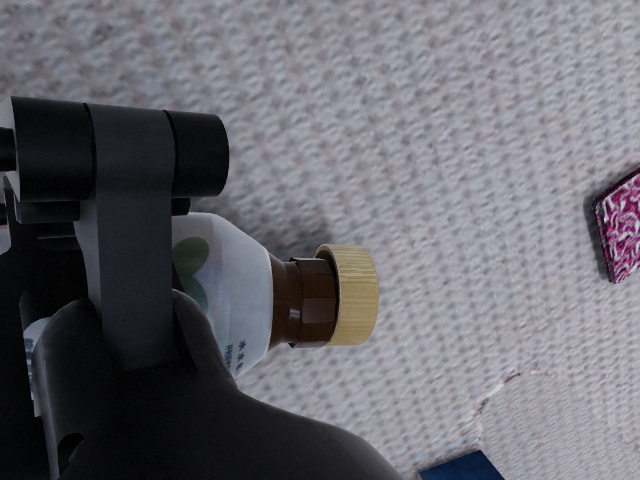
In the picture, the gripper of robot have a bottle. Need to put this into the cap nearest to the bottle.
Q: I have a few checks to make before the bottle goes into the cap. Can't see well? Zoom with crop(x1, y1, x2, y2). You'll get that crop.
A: crop(150, 180, 380, 410)
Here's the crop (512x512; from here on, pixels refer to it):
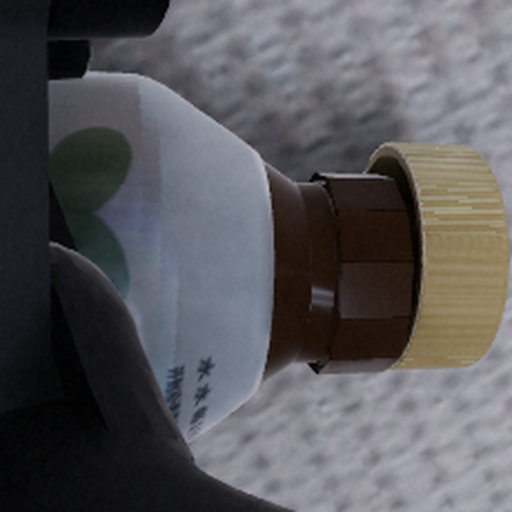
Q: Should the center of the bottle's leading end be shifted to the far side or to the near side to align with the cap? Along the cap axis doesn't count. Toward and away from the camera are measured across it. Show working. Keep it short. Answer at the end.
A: Leading end at [380, 271], cap at [383, 254]
Gap along the axis ≈ 1.1 mm
Pushed straight in, it lands at [387, 271]
Its miss has a component of 3.8 px to the near side
Scale that way ≈ 1.92 px/mm
Offset = 3.8 / 1.92 = 2.0 mm
Final answer: far side
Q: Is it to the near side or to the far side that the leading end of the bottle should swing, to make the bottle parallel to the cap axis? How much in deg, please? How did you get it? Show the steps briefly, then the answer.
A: If it were straight, the bottle would be seen about 71° from end-on
It's seen about 72° from end-on
Its back end leans 72 - 71 = 1° to the far side, so its leading end points to the near side
Final answer: far side, 1°
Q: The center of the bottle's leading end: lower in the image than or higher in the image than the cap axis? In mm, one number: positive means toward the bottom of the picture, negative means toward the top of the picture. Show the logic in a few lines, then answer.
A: Leading end at [380, 271], cap at [383, 254]
Gap along the axis ≈ 1.1 mm
Pushed straight in, it lands at [387, 271]
Its miss has a component of 17.2 px toward the bottom of the picture
Scale that way ≈ 6.0 px/mm
Offset = 17.2 / 6.0 = 2.9 mm
Final answer: 2.9
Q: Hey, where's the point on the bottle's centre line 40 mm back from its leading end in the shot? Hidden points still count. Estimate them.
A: [134, 271]
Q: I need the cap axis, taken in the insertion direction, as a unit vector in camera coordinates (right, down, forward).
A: [0.95, 0.05, 0.31]
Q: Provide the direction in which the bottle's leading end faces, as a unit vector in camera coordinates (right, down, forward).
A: [0.95, 0.04, 0.30]
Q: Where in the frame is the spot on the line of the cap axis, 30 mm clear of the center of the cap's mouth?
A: [205, 253]
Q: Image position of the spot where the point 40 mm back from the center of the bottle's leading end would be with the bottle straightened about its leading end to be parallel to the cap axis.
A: [134, 271]
